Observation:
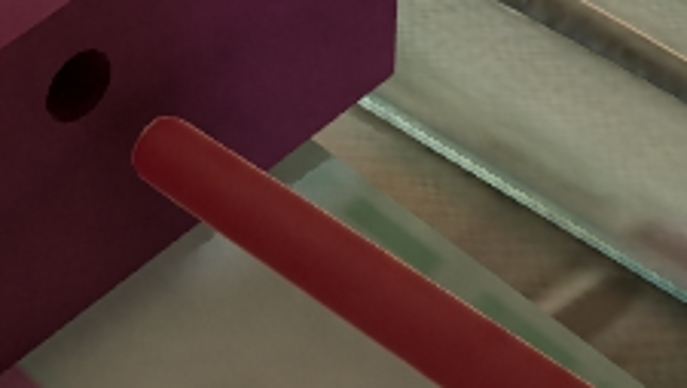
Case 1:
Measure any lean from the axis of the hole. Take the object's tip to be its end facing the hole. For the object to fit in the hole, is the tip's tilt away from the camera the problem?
No

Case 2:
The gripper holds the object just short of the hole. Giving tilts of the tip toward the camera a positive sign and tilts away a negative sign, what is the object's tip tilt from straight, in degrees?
+7°

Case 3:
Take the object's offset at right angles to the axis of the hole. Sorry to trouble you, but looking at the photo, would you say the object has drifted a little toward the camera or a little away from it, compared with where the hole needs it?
away

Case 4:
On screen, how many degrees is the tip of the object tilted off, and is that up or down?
4°, down
